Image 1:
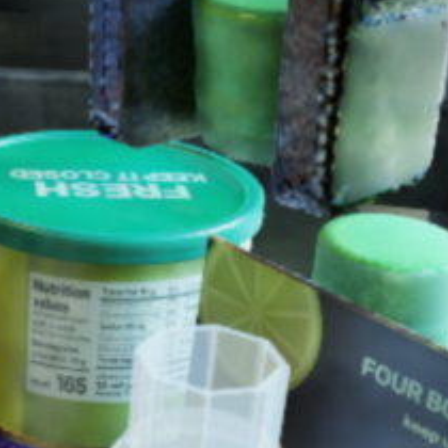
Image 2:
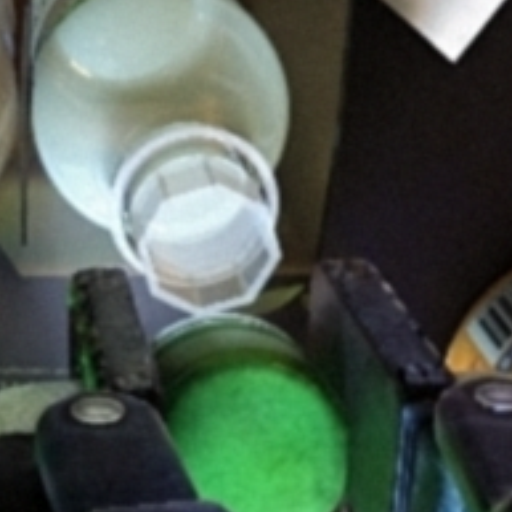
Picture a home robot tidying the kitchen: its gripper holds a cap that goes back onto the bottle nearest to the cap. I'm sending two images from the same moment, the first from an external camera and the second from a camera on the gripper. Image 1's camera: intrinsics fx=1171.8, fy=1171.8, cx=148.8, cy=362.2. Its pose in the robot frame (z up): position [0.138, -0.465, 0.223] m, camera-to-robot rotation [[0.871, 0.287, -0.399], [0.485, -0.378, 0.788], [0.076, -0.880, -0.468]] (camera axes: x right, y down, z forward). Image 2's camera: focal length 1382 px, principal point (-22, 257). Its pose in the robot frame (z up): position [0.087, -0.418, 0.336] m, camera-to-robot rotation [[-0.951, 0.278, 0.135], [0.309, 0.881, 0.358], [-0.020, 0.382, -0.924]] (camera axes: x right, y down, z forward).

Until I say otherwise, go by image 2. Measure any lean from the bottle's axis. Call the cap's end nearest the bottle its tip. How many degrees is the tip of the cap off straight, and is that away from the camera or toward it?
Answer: 11°, away from the camera
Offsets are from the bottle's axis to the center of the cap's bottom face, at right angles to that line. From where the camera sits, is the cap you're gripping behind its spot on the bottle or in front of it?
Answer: Behind
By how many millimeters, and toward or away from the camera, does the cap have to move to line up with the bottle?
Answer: 7.6 mm toward the camera.
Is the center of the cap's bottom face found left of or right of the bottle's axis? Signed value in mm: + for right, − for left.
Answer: -5.3
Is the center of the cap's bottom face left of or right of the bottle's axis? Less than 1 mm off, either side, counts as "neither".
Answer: left
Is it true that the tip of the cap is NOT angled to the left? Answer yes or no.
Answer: no
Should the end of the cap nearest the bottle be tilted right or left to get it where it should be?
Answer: right
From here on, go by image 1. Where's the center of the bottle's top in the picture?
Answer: (211, 358)
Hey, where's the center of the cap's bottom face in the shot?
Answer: (301, 120)
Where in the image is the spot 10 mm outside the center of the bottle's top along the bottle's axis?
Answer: (219, 290)
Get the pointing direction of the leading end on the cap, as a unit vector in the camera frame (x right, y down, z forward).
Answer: [0.10, 0.81, 0.58]
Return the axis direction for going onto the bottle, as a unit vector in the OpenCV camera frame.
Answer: [-0.08, 0.88, 0.47]
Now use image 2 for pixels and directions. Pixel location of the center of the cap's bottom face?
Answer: (218, 413)
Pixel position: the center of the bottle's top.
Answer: (208, 251)
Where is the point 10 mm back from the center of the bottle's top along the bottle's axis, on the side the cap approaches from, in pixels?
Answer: (218, 278)
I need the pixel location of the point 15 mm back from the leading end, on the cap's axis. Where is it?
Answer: (241, 450)
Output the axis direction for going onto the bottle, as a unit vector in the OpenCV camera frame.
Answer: [0.02, -0.38, 0.92]
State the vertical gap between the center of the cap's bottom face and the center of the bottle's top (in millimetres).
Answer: 31.9 mm
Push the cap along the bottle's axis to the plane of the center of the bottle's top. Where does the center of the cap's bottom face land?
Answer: (188, 307)
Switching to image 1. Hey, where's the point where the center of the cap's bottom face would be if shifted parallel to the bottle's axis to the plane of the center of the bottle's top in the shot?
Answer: (269, 347)
